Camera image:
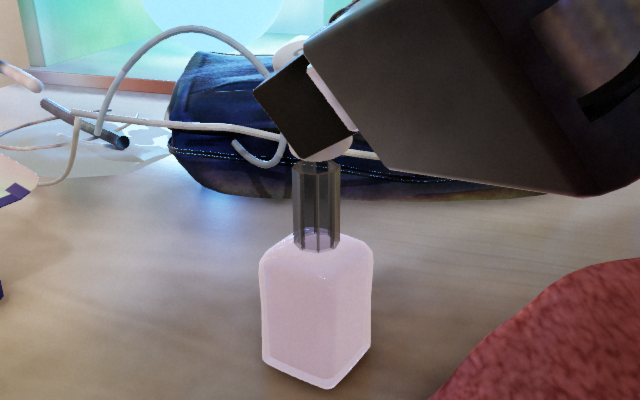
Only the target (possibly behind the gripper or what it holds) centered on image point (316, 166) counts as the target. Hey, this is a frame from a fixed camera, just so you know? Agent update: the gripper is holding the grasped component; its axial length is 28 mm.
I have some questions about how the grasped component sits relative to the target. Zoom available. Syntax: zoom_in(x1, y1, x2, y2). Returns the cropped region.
zoom_in(270, 100, 370, 200)
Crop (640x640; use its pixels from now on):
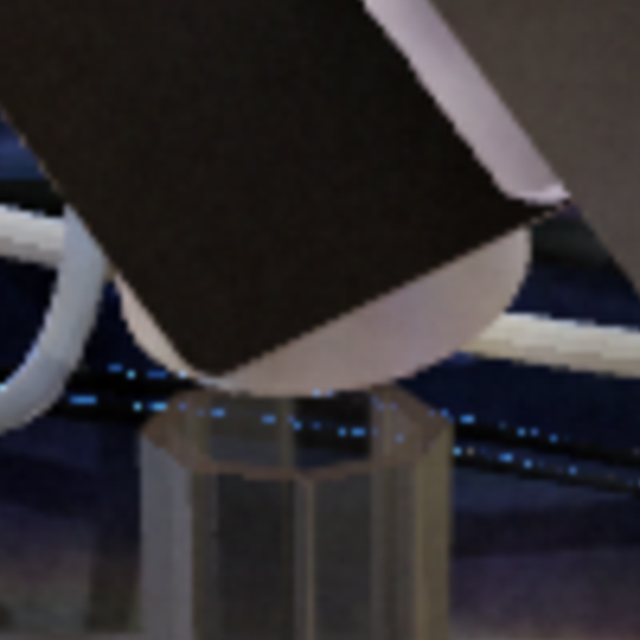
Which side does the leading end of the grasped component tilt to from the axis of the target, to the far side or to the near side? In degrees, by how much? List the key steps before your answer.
If it were straight, the grasped component would be seen about 71° from end-on
It's seen about 56° from end-on
Its top leans 71 - 56 = 15° to the near side, so its leading end points to the far side
Answer: Far side, 15 degrees
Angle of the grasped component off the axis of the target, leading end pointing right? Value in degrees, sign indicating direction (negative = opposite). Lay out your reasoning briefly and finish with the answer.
Leading end at (326, 276)
10 mm back along its center line: (292, 80)
If it were straight, that would be at (326, 53)
The difference has a component of 33.3 px left
At about 23.69 px/mm, that's 33.3 / 23.69 = 1.4 mm
Its top leans asin(1.4 / 10) = 8° that way, so its leading end points right
Answer: 8
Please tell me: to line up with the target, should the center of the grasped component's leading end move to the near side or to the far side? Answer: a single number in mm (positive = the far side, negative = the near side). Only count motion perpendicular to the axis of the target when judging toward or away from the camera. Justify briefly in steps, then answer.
Leading end at (326, 276), target at (295, 425)
Gap along the axis ≈ 6.1 mm
Pushed straight on, it lands at (326, 408)
Its miss has a component of 17.7 px to the far side
Scale that way ≈ 8.1 px/mm
Offset = 17.7 / 8.1 = 2.2 mm
Answer: -2.2
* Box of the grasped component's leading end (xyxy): [124, 163, 529, 398]
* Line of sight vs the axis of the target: 69 degrees
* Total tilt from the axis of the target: 17 degrees
